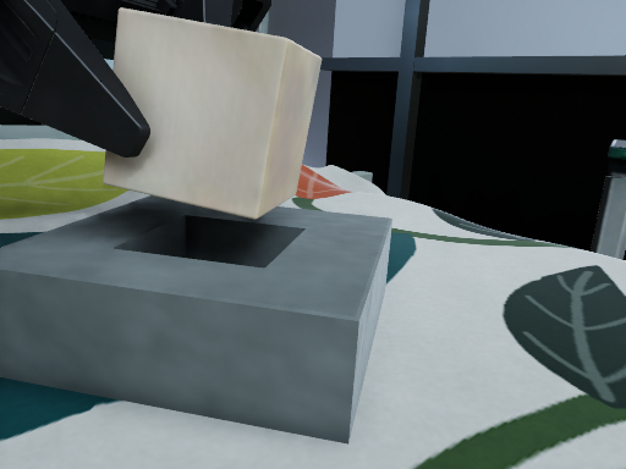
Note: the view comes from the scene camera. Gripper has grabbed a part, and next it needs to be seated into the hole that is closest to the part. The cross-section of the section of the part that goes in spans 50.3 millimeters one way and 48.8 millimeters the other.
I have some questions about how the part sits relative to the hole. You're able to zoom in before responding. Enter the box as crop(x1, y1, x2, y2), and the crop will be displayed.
crop(0, 0, 350, 350)
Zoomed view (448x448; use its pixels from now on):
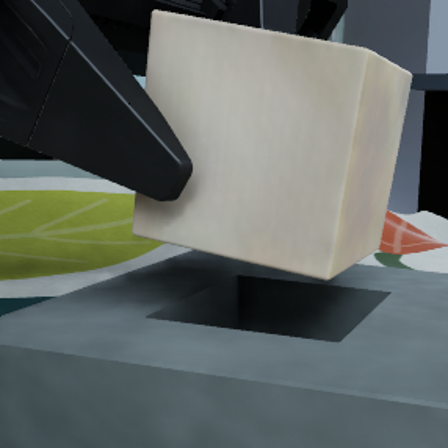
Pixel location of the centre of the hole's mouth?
[280, 303]
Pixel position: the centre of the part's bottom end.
[268, 243]
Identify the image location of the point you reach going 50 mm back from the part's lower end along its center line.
[296, 47]
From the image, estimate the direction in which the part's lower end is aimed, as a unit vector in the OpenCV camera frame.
[-0.19, 0.95, 0.26]
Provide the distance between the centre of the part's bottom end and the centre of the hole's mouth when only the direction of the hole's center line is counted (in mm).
17 mm
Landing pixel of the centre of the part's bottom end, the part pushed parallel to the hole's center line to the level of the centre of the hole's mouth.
[268, 303]
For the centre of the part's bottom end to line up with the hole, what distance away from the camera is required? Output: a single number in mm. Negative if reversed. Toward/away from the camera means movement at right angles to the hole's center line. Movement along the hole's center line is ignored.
0
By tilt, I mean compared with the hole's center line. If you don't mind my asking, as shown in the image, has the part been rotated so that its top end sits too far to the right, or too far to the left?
Its top end sits 7.4° too far to the right.
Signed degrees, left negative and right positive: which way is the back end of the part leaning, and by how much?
+7.4°
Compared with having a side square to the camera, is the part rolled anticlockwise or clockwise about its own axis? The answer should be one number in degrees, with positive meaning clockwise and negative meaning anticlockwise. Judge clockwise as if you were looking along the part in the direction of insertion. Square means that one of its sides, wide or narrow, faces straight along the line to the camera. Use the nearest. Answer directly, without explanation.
20.4
